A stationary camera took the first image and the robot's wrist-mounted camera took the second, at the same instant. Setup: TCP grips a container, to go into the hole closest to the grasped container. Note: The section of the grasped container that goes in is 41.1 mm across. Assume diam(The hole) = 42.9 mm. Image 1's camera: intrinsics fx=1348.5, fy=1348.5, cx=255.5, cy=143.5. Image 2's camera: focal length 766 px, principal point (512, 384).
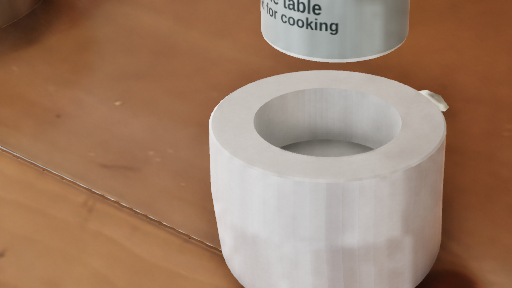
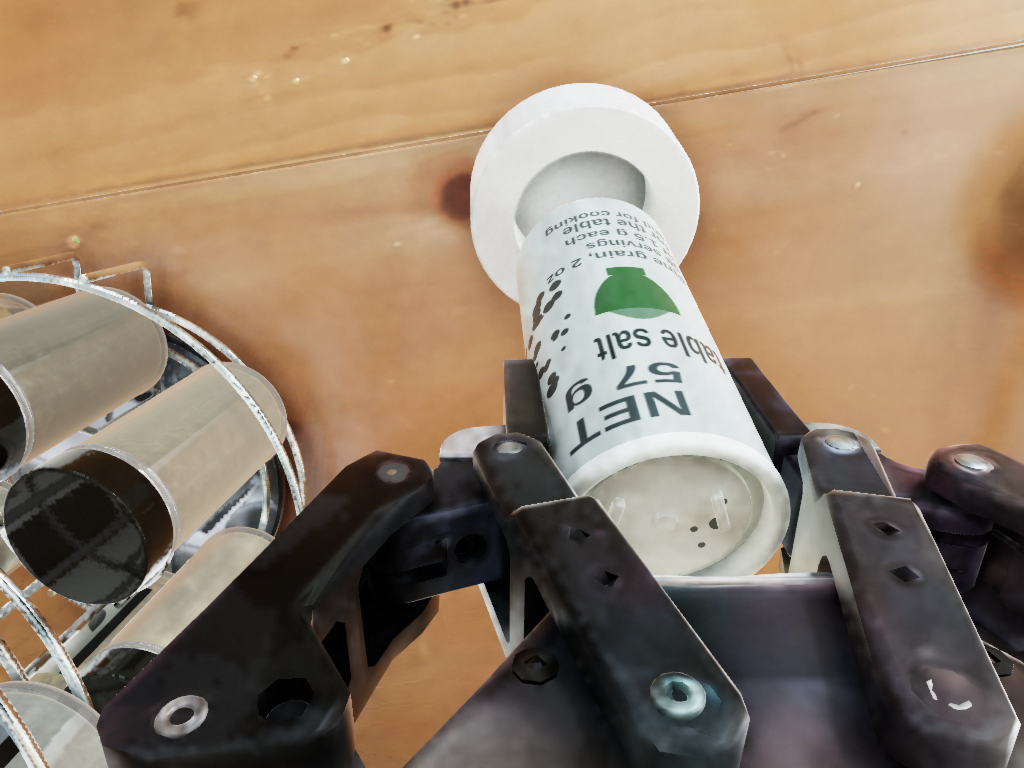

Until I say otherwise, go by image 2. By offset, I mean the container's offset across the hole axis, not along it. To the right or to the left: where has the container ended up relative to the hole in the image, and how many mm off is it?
To the left, 2 mm
